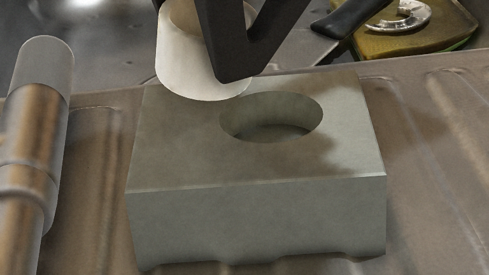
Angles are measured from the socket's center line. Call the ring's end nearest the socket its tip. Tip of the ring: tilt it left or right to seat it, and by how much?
Right by 11°
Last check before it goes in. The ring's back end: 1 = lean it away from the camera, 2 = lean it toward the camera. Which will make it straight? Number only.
1
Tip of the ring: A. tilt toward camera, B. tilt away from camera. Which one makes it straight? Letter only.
A
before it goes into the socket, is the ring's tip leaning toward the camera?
no
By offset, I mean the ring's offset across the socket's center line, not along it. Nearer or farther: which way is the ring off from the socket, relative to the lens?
Farther
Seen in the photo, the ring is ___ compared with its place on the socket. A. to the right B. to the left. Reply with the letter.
B
